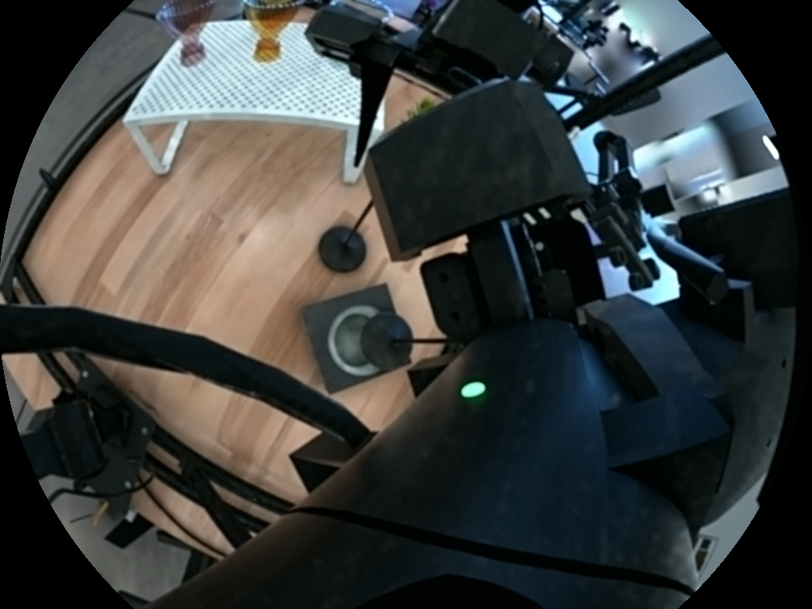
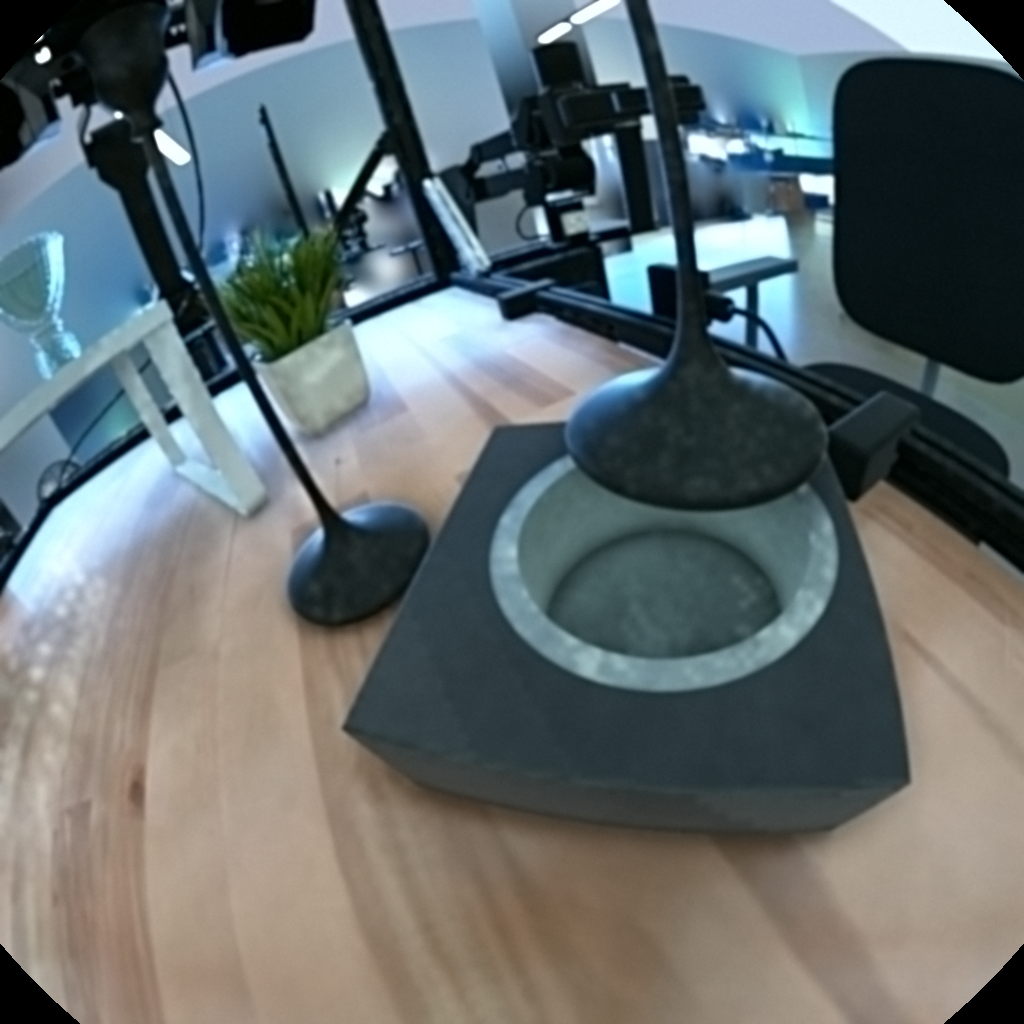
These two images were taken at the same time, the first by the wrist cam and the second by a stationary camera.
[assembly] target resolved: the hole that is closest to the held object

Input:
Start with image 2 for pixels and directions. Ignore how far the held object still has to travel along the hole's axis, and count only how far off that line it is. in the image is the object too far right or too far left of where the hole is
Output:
too far right
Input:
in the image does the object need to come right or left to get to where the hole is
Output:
left
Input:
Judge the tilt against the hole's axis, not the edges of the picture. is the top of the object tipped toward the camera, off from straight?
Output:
no
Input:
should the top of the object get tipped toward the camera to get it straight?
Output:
yes
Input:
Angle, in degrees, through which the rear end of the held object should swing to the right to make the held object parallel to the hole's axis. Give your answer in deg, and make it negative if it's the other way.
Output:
-1
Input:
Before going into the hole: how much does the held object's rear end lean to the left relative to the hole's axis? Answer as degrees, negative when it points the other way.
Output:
-1
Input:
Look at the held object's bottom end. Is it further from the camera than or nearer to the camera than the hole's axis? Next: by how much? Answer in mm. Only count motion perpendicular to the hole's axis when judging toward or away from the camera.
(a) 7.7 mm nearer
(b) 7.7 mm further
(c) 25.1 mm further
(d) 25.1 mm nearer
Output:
c
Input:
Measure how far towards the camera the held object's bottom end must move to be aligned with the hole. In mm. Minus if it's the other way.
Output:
+25.1
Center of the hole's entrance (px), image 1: [363, 340]
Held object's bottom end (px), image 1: [386, 340]
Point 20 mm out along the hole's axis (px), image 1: [367, 340]
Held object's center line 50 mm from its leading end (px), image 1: [405, 341]
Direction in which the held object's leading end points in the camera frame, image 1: [-0.44, 0.11, 0.89]
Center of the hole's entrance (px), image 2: [663, 526]
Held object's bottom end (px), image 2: [696, 431]
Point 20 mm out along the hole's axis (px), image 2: [660, 458]
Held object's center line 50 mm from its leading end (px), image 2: [684, 236]
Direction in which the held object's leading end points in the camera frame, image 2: [0.21, 0.78, 0.59]
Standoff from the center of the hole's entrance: 10.6 mm
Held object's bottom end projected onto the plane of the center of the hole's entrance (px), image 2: [696, 463]
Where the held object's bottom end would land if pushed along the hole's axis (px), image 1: [384, 340]
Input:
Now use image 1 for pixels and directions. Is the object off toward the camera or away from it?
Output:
away
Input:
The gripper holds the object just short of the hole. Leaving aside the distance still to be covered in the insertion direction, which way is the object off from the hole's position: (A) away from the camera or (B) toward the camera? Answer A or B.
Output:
A
